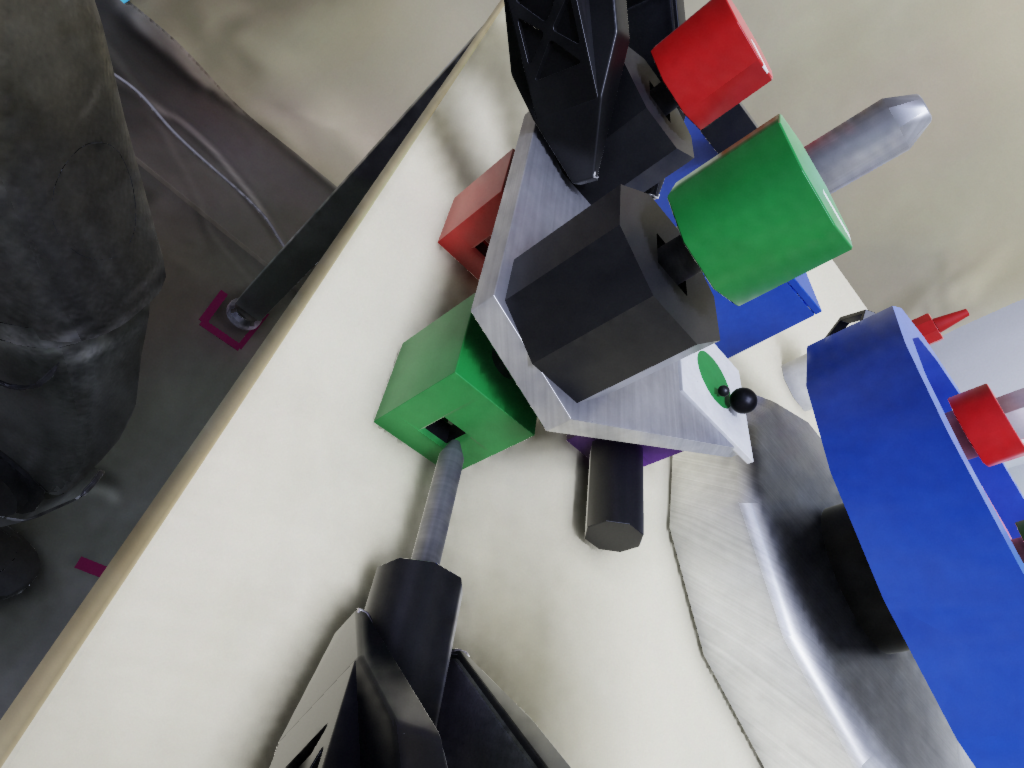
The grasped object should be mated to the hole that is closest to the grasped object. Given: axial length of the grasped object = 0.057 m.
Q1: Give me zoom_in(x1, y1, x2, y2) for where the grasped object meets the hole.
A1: zoom_in(340, 410, 530, 600)
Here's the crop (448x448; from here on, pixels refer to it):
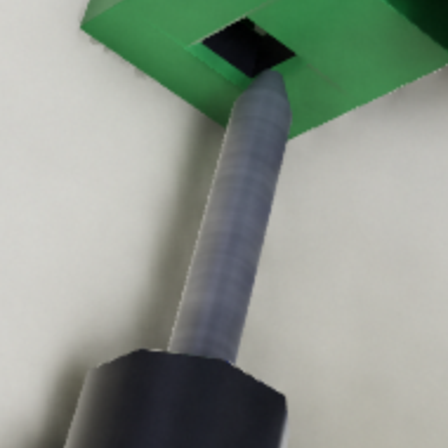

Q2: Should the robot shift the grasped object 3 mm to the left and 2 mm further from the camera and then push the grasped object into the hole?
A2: Yes. It's already straight, so go ahead.
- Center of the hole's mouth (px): [246, 53]
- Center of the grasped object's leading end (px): [272, 74]
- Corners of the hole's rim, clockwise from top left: [196, 48], [243, 19], [297, 58], [249, 85]
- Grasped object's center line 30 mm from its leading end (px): [188, 407]
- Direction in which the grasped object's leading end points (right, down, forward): [0.13, -0.72, 0.68]
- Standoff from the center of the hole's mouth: 3 mm
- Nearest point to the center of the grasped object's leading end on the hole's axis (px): [240, 77]
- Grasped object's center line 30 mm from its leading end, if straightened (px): [185, 405]
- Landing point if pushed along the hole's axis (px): [278, 50]
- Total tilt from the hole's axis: 1°
